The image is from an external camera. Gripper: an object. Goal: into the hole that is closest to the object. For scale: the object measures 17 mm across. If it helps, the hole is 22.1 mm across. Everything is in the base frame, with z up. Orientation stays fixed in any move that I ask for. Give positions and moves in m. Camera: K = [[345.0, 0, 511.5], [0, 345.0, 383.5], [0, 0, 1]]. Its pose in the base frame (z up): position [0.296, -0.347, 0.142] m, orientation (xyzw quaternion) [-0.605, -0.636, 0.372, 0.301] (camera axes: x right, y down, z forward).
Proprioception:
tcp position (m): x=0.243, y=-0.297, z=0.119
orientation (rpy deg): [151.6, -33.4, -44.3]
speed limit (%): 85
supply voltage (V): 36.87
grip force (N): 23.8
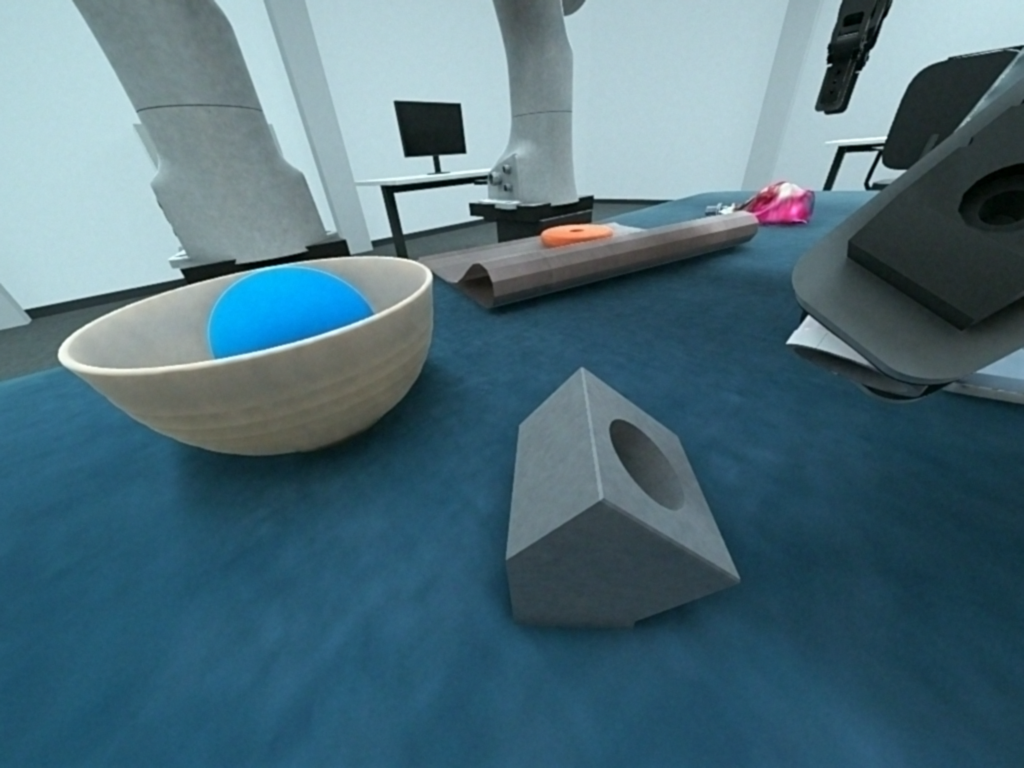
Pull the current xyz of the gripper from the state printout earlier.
x=0.243, y=-0.297, z=0.119

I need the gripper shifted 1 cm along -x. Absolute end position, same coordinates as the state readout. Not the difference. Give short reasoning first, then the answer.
Now at x=0.243, y=-0.297, z=0.119
Move by x=-0.010, y=0.000, z=0.000
x: 0.243 - 0.010 = 0.233
y: -0.297 + 0.000 = -0.297
z: 0.119 + 0.000 = 0.119
=> x=0.233, y=-0.297, z=0.119

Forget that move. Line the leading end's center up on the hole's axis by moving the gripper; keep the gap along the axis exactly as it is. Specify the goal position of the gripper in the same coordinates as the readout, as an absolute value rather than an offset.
x=0.239, y=-0.299, z=0.121
